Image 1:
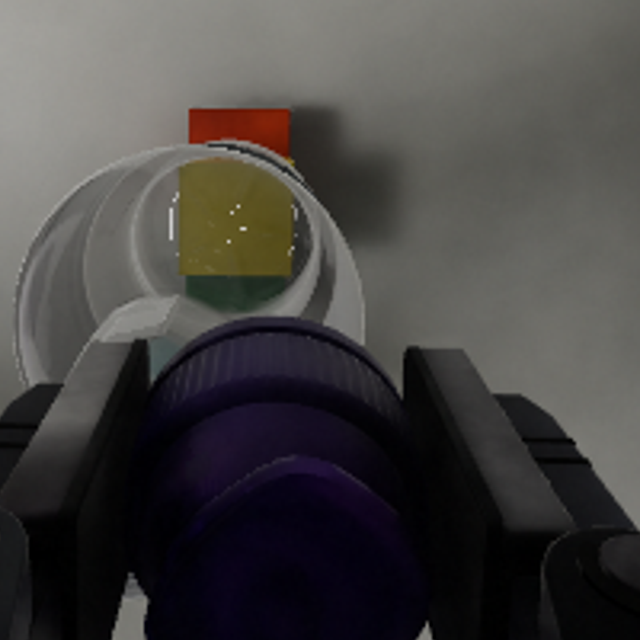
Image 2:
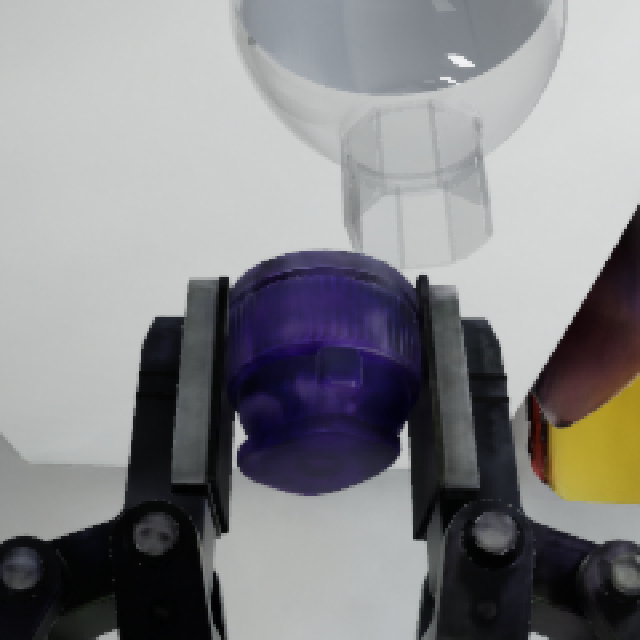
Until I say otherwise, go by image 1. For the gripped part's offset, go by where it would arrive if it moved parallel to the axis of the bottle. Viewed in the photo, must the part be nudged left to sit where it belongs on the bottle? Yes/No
Yes
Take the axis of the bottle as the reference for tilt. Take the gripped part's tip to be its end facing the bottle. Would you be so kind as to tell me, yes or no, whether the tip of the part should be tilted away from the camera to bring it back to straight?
Yes
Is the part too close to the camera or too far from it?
Too close
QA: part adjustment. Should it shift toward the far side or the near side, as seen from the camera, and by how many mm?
Far side, 6 mm
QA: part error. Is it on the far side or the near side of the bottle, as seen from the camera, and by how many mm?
Near side, 6 mm
